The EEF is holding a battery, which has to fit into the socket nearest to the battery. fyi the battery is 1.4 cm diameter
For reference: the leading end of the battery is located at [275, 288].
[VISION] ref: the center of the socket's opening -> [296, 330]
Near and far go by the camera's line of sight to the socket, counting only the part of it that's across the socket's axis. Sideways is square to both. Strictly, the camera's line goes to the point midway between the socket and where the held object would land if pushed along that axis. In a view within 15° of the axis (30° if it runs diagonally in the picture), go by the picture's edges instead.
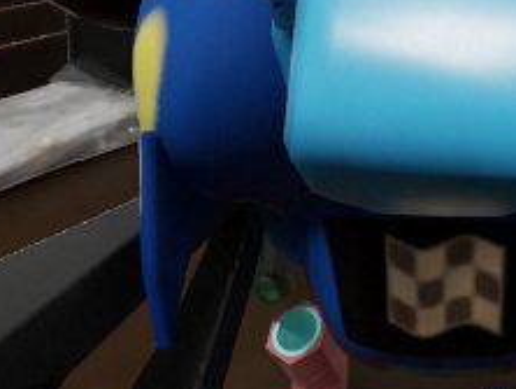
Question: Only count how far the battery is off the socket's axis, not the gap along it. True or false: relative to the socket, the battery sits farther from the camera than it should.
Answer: True
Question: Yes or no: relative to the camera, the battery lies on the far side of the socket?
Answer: Yes
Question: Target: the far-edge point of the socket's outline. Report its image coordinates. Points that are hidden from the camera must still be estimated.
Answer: [287, 315]
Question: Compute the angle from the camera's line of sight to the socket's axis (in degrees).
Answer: 30 deg
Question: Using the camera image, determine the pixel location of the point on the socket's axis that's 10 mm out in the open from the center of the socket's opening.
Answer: [289, 319]
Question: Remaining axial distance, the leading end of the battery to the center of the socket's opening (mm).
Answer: 24.3 mm
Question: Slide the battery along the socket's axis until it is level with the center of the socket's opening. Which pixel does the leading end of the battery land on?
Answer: [292, 315]
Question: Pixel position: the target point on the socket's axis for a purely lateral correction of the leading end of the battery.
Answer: [279, 304]
